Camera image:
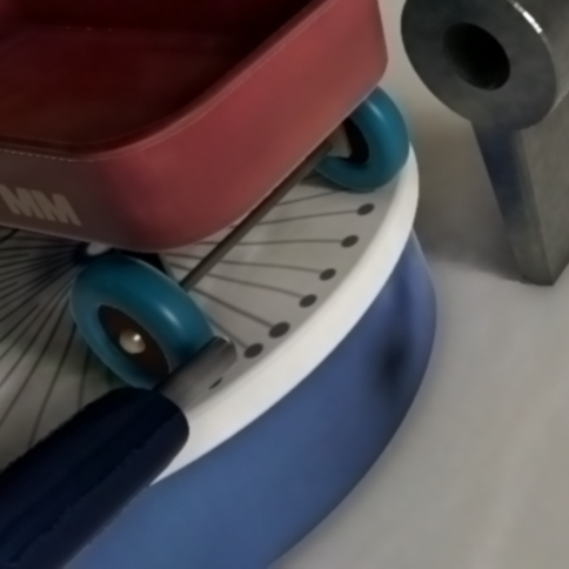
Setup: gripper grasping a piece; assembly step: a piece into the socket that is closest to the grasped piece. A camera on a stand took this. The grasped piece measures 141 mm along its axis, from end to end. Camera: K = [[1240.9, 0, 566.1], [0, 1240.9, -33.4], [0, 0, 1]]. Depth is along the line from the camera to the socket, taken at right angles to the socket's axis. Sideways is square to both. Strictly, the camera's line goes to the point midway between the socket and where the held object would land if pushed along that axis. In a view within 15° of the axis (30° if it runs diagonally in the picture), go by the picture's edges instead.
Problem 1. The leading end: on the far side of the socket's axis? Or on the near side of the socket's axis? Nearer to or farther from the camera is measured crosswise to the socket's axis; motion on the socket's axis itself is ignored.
Near side
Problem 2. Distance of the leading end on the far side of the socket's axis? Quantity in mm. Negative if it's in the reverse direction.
-2
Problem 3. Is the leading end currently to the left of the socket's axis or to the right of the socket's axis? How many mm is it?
2 mm right
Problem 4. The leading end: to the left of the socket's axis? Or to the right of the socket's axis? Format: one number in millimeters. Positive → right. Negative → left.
2
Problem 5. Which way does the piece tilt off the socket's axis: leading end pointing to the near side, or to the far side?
Far side
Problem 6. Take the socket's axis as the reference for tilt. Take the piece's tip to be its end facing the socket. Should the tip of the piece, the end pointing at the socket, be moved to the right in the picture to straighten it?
No
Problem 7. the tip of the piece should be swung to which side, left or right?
left
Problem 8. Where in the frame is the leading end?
(230, 345)
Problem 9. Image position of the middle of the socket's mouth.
(476, 56)
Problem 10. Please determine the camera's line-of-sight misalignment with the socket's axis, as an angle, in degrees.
49.0
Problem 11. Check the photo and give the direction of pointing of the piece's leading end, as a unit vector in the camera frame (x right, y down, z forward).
[0.49, -0.38, 0.79]
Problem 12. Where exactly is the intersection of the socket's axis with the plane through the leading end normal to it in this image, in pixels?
(211, 338)
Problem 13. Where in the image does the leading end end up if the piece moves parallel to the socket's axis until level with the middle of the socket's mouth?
(492, 60)
